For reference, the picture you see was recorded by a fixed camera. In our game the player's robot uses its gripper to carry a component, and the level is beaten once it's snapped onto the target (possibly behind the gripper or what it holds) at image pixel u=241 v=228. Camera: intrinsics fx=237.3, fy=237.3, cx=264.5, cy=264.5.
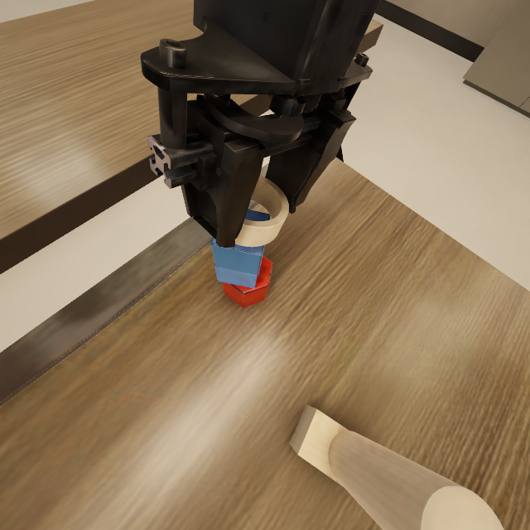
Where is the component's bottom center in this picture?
(244, 218)
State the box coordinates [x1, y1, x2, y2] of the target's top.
[209, 203, 271, 255]
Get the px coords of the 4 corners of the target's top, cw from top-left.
(223, 203), (271, 213), (262, 255), (209, 244)
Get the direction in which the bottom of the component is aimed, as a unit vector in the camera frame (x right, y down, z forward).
[-0.29, 0.54, 0.79]
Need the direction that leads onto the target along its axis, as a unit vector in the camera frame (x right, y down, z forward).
[-0.10, 0.42, 0.90]
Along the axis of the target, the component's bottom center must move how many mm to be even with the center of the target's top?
7.6 mm
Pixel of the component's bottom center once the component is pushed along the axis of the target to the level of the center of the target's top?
(244, 225)
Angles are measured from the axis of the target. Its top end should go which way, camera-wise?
Toward the camera.
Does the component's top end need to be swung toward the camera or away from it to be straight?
The top end needs to be swung toward the camera.
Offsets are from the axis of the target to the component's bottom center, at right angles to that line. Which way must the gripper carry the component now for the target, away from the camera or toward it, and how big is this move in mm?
Toward the camera, 1.8 mm.
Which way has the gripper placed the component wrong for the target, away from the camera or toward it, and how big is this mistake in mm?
Away from the camera, 1.8 mm.
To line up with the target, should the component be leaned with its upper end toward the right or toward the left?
Its upper end should be leaned toward the left.
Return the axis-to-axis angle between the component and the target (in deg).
15°
